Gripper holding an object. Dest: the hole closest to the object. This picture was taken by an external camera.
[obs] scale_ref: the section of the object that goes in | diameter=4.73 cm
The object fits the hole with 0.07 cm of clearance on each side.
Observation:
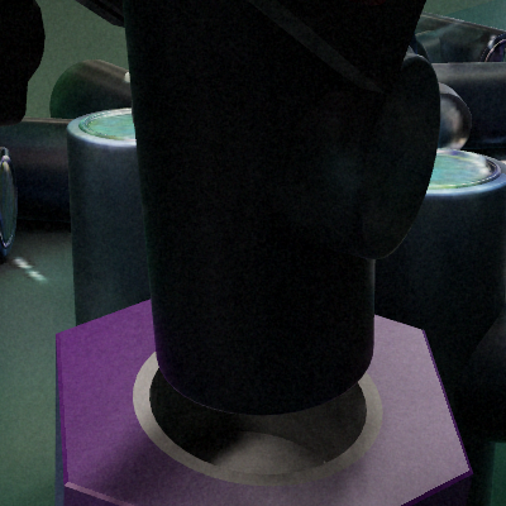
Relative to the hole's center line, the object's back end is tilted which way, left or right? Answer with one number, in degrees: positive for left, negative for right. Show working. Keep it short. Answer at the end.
Leading end at [265, 353]
50 mm back along its center line: [257, 149]
If it were straight, that would be at [288, 156]
The difference has a component of 32.0 px left
At about 5.05 px/mm, that's 32.0 / 5.05 = 6.3 mm
Its back end leans asin(6.3 / 50) = 7° that way, so its leading end points right
=> 7

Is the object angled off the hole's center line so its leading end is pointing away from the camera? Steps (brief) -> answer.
Leading end at [265, 353]
50 mm back along its center line: [257, 149]
If it were straight, that would be at [288, 156]
The difference has a component of 4.5 px away from the camera
At about 2.62 px/mm, that's 4.5 / 2.62 = 1.7 mm
Its back end leans asin(1.7 / 50) = 2° that way, so its leading end points towards the camera
=> no
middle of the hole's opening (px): [258, 399]
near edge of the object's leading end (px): [257, 420]
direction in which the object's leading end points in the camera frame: [0.01, 0.79, 0.61]
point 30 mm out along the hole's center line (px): [271, 291]
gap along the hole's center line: 13.4 mm
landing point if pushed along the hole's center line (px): [259, 400]
